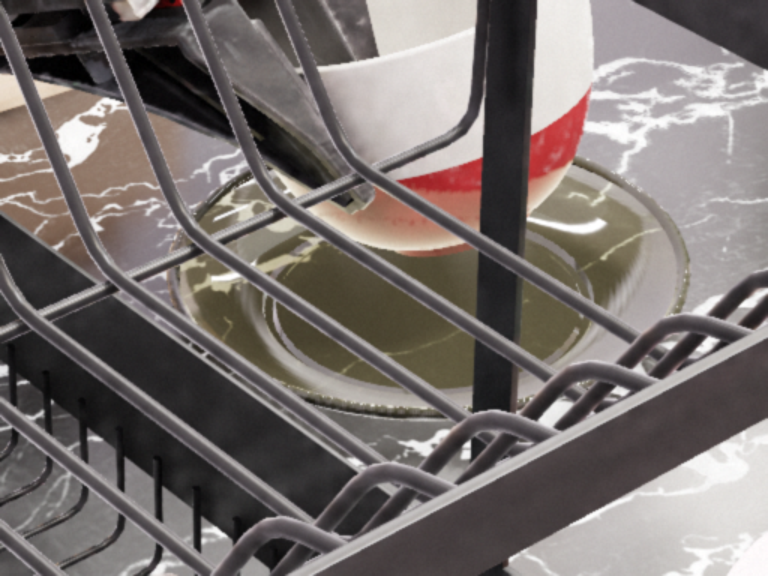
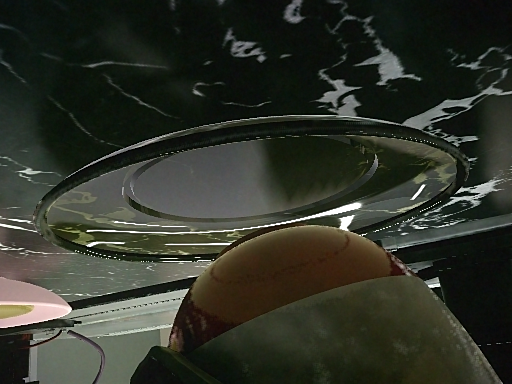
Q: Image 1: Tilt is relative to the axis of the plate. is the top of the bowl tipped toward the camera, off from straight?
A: no
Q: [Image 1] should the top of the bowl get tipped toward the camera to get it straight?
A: yes
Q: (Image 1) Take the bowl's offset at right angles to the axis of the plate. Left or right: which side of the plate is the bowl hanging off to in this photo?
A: right
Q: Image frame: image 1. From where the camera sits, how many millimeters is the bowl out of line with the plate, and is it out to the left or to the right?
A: 9.5 mm, to the right
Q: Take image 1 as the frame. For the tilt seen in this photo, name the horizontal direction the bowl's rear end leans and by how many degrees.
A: Left, 15°
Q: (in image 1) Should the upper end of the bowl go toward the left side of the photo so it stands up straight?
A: No
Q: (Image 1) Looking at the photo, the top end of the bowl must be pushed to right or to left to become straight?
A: right
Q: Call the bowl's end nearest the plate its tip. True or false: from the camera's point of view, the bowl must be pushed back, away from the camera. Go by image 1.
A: False
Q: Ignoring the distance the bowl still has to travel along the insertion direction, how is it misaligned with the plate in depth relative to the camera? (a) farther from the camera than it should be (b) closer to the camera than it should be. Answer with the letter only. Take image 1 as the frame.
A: a
